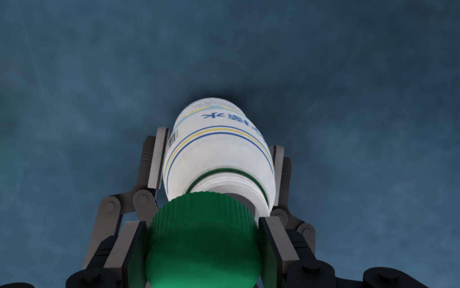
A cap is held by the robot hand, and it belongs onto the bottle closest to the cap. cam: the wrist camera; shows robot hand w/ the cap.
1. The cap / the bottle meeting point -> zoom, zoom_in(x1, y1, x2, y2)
zoom_in(80, 78, 290, 288)
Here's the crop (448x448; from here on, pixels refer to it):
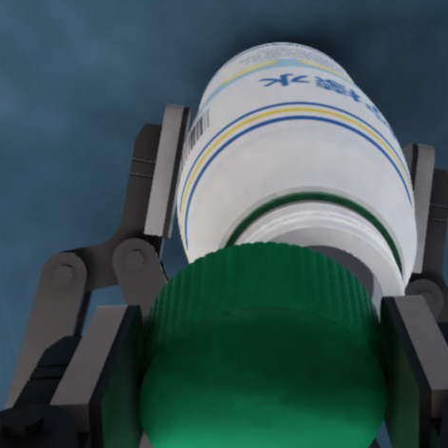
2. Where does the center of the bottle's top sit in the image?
(315, 311)
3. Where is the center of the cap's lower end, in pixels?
(263, 340)
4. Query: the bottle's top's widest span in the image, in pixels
183
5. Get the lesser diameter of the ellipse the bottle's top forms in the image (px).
169
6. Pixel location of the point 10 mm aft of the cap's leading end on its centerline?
(263, 378)
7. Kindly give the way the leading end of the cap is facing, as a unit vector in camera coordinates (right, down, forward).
[-0.07, -0.45, 0.89]
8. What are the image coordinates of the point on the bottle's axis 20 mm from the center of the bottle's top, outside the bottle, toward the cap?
(323, 359)
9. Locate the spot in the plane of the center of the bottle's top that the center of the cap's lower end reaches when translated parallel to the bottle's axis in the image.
(262, 321)
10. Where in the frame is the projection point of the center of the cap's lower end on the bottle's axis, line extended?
(318, 329)
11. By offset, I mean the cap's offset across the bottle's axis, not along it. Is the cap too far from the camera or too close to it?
Too far from the camera, by 0.7 mm.
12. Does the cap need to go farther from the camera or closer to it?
Closer to the camera, by 0.7 mm.
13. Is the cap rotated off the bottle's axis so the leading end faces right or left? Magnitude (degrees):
1 degree right
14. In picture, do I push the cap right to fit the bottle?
Yes
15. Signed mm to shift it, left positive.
-10.0 mm
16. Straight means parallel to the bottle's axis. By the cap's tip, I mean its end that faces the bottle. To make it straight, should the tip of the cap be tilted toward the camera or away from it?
The tip should be tilted 15° away from the camera.
